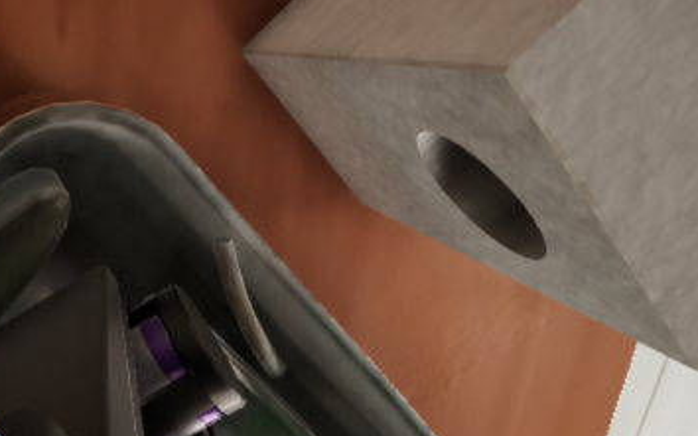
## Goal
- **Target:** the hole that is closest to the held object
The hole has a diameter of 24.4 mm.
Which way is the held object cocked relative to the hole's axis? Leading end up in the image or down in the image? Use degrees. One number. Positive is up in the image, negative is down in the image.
-11
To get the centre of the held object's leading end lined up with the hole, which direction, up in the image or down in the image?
Down
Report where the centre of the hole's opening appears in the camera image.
[478, 196]
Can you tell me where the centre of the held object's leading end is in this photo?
[211, 342]
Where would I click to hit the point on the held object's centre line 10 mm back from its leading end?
[156, 375]
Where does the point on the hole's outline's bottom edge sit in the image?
[540, 259]
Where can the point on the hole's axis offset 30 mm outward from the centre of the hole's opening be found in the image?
[319, 338]
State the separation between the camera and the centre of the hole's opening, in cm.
11.9 cm
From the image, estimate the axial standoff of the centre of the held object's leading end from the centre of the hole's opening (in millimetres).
42.4 mm
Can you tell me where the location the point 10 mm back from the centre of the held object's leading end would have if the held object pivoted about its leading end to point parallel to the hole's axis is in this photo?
[164, 385]
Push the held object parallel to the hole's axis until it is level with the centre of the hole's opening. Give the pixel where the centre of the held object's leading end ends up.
[424, 148]
